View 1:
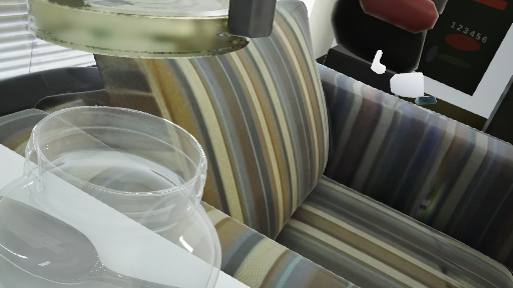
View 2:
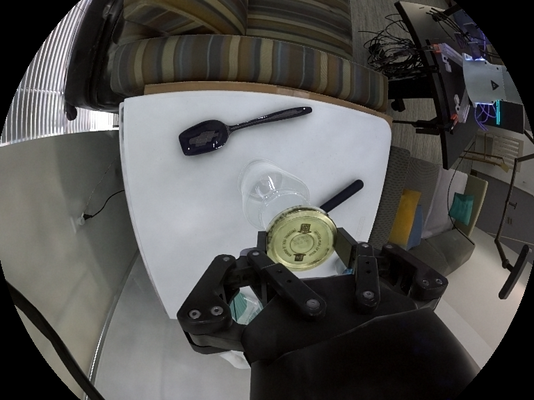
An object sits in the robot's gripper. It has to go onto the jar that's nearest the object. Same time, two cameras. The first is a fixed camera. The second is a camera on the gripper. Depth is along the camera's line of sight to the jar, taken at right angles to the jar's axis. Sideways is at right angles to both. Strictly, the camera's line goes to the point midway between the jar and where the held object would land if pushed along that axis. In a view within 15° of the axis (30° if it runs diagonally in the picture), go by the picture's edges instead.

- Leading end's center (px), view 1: (144, 31)
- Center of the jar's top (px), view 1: (124, 144)
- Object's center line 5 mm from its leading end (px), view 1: (144, 14)
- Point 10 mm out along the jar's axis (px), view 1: (129, 118)
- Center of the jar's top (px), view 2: (287, 218)
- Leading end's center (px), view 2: (300, 237)
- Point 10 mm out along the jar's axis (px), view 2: (290, 222)
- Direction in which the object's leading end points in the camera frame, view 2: [-0.02, -0.37, 0.93]
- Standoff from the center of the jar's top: 40.6 mm
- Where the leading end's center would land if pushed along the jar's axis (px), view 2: (287, 218)
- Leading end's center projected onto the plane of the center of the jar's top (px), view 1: (122, 143)

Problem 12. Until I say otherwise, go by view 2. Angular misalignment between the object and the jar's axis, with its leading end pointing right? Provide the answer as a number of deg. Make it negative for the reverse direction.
9.9

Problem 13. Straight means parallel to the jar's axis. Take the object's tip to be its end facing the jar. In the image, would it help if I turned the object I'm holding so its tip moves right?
No

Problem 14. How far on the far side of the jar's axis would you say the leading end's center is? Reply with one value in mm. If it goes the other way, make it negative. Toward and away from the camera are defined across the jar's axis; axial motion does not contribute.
-0.6

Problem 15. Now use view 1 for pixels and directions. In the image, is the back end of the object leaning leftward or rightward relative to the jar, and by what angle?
Leftward, 10.2°

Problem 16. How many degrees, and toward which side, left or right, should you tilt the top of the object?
10.2 degrees, right
